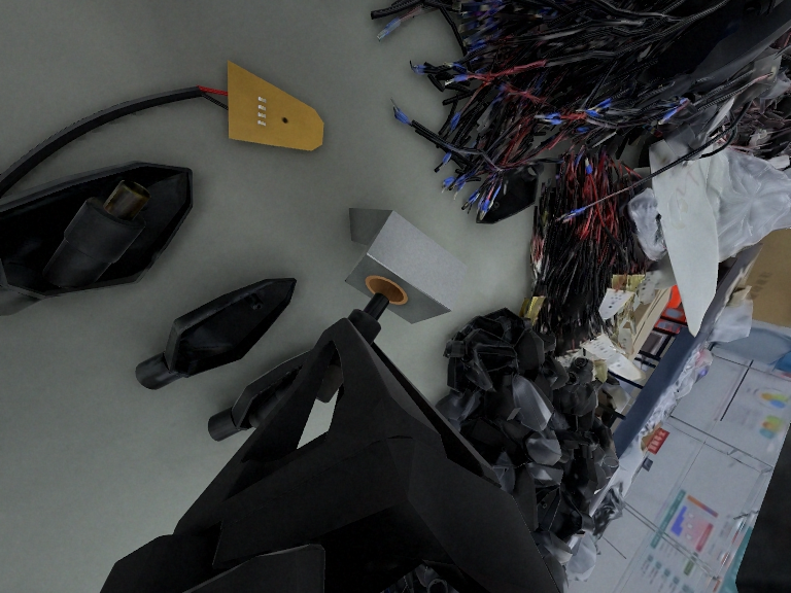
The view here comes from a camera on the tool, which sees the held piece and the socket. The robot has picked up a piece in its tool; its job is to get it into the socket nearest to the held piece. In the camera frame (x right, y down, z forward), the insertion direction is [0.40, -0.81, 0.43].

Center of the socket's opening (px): (386, 290)
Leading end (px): (382, 297)
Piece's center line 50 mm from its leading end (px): (324, 381)
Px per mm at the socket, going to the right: 1.8
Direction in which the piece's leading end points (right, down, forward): [0.53, -0.78, 0.35]
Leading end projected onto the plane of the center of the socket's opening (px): (387, 289)
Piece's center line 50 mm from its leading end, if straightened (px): (335, 388)
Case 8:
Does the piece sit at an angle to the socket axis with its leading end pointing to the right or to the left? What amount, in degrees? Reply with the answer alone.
Right, 7°
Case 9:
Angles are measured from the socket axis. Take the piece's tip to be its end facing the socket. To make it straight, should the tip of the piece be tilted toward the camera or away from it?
The tip should be tilted 6° away from the camera.
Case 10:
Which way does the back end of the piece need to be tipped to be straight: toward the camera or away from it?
The back end needs to be tipped toward the camera.
